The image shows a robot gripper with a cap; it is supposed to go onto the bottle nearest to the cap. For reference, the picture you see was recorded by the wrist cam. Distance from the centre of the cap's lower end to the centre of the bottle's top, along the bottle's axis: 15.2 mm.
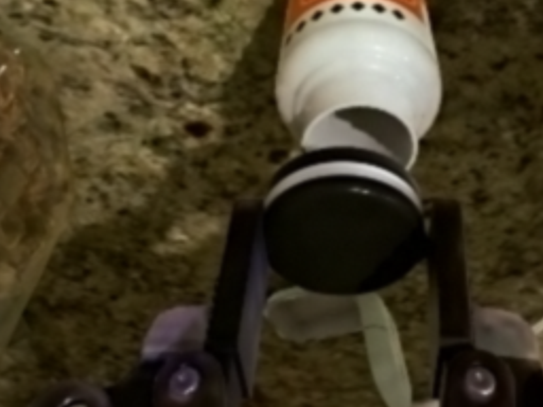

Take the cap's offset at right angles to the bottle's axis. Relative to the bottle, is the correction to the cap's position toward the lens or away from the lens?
Toward the lens
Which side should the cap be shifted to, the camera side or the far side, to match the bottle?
The camera side, 5.2 mm.
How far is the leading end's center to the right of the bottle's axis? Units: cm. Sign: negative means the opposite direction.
-0.47
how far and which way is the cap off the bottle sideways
4.7 mm left
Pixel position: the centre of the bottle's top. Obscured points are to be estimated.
(359, 148)
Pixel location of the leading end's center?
(342, 203)
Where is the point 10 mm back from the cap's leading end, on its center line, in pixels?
(342, 234)
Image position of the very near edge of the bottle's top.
(359, 102)
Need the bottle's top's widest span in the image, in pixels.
116
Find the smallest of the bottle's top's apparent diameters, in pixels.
87
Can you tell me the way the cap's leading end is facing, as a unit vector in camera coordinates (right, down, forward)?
[0.00, -0.58, 0.82]
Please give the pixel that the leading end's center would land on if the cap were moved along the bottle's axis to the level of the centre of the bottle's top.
(342, 163)
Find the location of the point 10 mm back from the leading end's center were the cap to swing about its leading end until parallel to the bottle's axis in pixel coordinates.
(342, 234)
